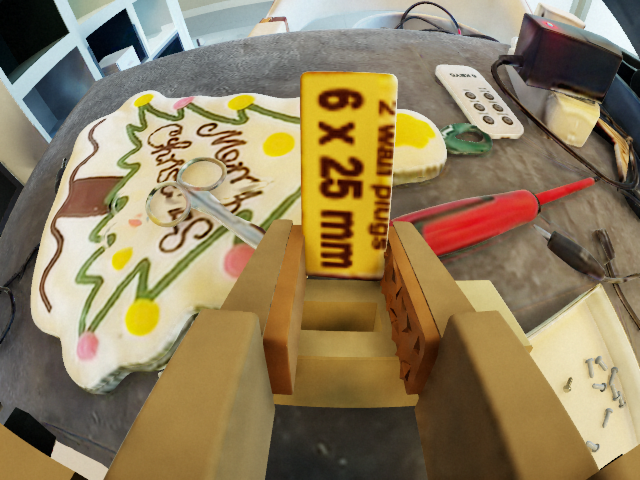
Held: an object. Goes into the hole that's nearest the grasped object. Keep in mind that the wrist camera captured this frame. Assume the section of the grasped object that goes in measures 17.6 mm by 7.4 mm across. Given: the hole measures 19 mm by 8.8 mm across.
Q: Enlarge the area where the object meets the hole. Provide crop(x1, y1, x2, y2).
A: crop(70, 0, 460, 390)
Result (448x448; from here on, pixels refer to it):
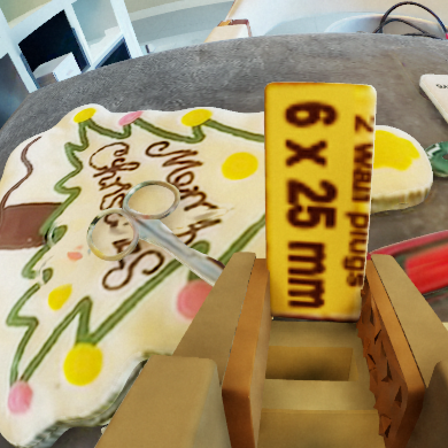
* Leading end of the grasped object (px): (313, 312)
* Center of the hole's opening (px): (301, 362)
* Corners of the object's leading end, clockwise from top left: (272, 299), (358, 306), (359, 326), (264, 318)
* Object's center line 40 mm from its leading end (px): (322, 91)
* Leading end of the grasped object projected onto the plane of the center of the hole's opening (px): (312, 325)
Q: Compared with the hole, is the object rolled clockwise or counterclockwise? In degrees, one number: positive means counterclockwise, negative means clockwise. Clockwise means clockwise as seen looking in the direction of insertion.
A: -5.5
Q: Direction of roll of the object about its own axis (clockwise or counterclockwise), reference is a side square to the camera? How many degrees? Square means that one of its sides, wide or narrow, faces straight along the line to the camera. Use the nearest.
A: Clockwise, 2.9 degrees
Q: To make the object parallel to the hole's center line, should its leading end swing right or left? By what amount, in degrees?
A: Right, 0.6 degrees
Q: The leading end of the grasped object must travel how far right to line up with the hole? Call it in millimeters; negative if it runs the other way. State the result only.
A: -2
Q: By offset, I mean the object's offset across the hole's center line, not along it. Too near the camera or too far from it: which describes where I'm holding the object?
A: Too far from it.
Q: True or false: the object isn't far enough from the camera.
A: False
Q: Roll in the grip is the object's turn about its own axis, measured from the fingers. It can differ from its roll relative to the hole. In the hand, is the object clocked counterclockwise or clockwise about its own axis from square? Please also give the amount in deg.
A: Clockwise, 6.7 degrees
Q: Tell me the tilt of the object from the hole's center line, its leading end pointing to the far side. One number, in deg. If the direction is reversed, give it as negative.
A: -1.4
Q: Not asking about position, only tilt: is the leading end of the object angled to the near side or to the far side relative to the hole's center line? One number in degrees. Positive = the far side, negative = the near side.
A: -1.4
